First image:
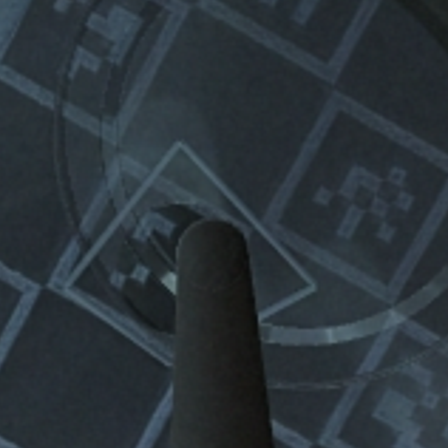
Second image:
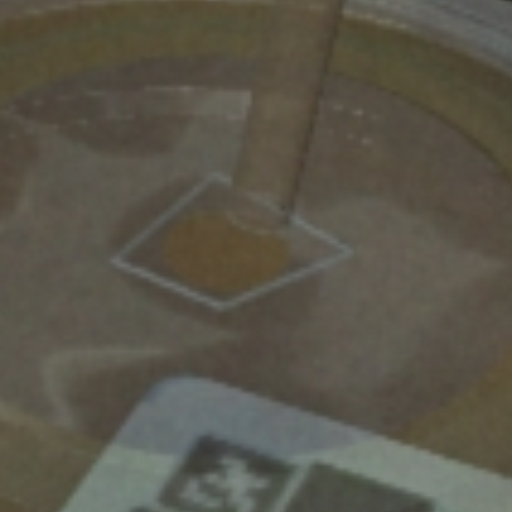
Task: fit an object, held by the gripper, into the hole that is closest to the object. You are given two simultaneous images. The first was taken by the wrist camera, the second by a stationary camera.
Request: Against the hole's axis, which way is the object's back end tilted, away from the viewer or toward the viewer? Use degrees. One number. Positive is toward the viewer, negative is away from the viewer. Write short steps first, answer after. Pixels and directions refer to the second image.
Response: If it were straight, the object would be seen about 50° from end-on
It's seen about 51° from end-on
Its back end leans 51 - 50 = 1° away from the viewer, so its leading end points toward the viewer
=> -1
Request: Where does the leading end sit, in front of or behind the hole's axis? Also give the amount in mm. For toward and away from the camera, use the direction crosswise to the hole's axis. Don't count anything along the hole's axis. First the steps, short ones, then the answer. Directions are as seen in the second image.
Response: Leading end at (258, 212), hole at (237, 236)
Gap along the axis ≈ 2.3 mm
Pushed straight in, it lands at (257, 231)
Its miss has a component of 6.1 px away from the viewer
Scale that way ≈ 7.17 px/mm
Offset = 6.1 / 7.17 = 0.9 mm
=> behind, 0.9 mm
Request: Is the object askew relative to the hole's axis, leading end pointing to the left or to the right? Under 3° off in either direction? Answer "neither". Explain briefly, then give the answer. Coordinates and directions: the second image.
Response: Leading end at (258, 212)
10 mm back along its center line: (278, 126)
If it were straight, that would be at (261, 125)
The difference has a component of 17.3 px to the right
At about 11.63 px/mm, that's 17.3 / 11.63 = 1.5 mm
Its back end leans asin(1.5 / 10) = 9° that way, so its leading end points to the left
=> left
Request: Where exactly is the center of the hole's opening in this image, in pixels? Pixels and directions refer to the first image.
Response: (194, 258)
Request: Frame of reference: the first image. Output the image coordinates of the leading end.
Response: (213, 254)
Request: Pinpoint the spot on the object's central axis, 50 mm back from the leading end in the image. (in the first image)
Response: (218, 367)
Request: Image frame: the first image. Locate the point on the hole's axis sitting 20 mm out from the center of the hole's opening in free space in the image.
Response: (155, 296)
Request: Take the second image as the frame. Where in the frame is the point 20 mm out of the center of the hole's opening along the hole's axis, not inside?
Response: (242, 58)
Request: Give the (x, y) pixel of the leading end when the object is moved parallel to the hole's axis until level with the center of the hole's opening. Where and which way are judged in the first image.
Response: (217, 250)
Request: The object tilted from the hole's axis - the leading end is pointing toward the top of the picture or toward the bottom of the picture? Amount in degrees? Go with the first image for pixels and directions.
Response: 0°
